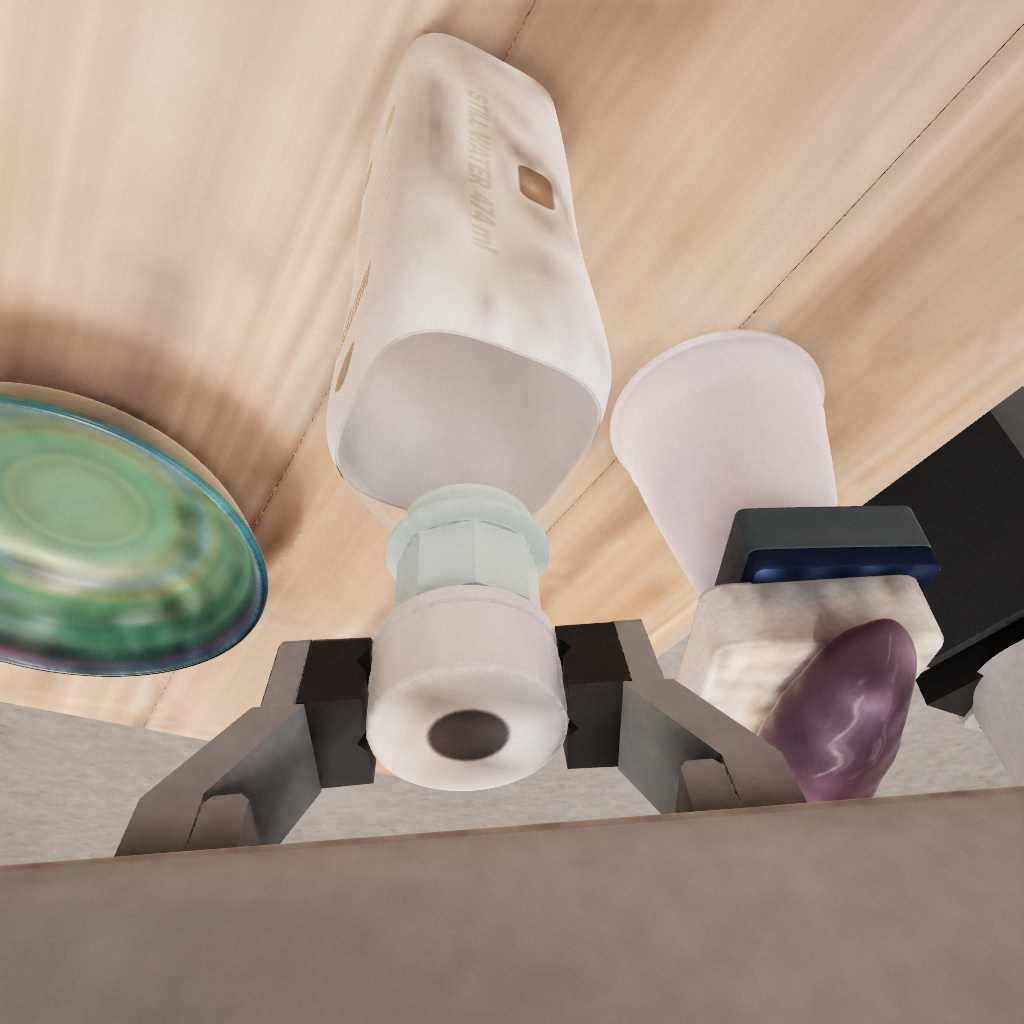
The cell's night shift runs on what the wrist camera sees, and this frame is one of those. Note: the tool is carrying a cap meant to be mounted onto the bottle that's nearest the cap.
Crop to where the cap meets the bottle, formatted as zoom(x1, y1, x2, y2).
zoom(310, 500, 610, 800)
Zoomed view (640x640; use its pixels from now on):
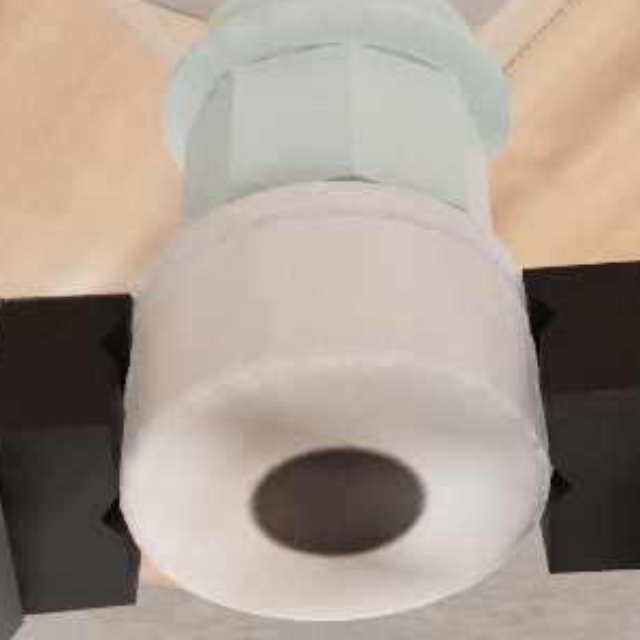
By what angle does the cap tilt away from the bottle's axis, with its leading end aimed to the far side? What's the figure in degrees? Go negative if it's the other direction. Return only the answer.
10
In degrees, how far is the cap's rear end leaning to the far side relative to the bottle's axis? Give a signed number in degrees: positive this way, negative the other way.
-10
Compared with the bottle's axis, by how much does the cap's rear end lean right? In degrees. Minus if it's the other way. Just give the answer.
1
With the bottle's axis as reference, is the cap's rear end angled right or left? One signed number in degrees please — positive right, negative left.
1
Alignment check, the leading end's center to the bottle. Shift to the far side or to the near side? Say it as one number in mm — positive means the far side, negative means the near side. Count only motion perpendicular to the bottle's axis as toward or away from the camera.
0.4
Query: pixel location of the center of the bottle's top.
(339, 270)
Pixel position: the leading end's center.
(331, 321)
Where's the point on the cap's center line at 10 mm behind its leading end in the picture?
(335, 421)
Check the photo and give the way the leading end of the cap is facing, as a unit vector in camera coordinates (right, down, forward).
[-0.08, -0.61, 0.79]
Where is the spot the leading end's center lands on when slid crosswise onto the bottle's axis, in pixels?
(339, 323)
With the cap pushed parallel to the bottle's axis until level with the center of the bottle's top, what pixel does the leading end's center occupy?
(331, 267)
